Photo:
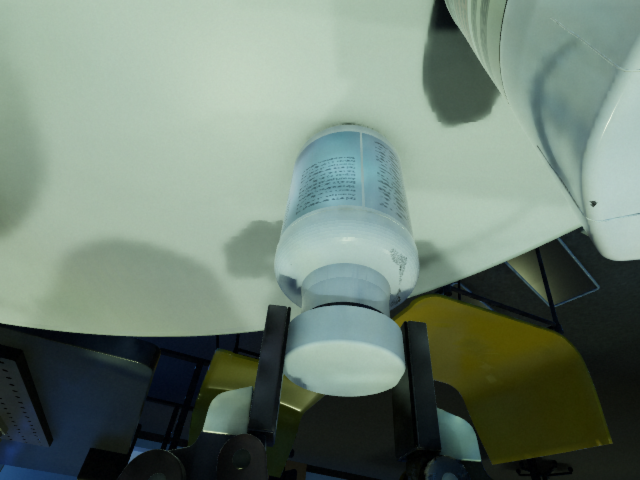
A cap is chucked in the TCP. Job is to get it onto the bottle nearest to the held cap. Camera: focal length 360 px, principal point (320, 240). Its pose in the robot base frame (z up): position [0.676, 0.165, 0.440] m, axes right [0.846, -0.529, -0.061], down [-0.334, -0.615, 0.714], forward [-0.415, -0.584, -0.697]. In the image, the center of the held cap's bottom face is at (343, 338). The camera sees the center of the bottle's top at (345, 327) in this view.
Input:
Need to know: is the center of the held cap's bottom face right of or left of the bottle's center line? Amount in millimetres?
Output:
Left, 0.5 mm
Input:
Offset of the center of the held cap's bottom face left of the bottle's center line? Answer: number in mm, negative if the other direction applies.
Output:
0.5
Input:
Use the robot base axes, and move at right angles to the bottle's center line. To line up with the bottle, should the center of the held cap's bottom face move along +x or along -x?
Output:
+x
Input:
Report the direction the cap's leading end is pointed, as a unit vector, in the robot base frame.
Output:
[0.00, 0.00, -1.00]
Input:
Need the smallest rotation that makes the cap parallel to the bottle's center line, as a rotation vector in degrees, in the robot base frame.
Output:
[0, 0, 0]
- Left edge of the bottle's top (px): (299, 326)
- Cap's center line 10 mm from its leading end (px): (343, 366)
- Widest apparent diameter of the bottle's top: 91 px
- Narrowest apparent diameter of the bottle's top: 47 px
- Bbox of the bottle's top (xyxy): [299, 302, 390, 349]
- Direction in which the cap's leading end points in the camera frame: [0.06, -0.71, 0.70]
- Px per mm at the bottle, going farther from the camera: 1.5
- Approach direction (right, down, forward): [0.06, -0.71, 0.70]
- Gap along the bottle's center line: 2.7 mm
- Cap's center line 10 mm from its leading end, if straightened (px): (343, 366)
